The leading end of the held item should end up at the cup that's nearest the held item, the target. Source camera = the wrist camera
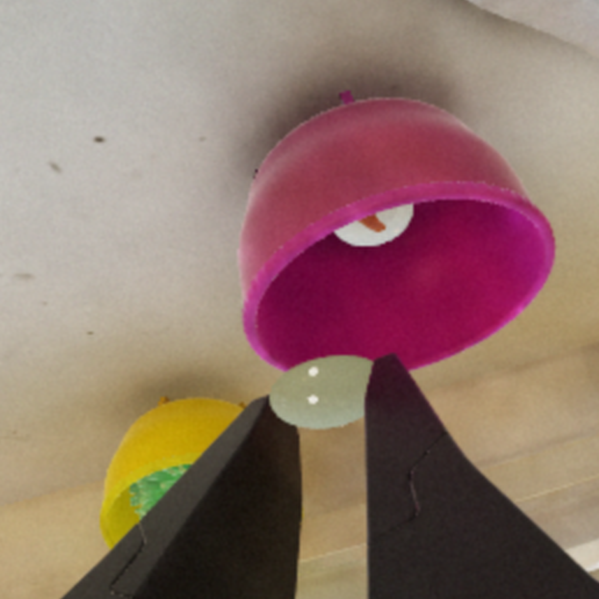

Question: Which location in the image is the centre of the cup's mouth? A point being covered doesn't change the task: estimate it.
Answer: (405, 302)
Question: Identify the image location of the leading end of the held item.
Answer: (325, 376)
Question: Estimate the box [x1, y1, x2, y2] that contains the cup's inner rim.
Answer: [256, 201, 545, 377]
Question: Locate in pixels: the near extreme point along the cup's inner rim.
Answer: (388, 210)
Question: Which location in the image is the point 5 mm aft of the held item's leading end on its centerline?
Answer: (330, 403)
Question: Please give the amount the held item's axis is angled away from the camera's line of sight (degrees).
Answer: 65°
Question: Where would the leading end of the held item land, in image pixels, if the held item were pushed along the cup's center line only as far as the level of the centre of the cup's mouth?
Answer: (311, 322)
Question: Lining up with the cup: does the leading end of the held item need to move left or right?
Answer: Right
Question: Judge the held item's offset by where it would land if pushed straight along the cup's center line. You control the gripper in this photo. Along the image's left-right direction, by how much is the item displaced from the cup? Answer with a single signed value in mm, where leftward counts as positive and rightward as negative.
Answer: +17.2 mm
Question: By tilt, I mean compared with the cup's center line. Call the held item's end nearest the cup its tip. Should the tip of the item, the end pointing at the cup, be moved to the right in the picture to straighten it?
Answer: No
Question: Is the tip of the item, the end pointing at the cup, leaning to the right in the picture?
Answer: Yes
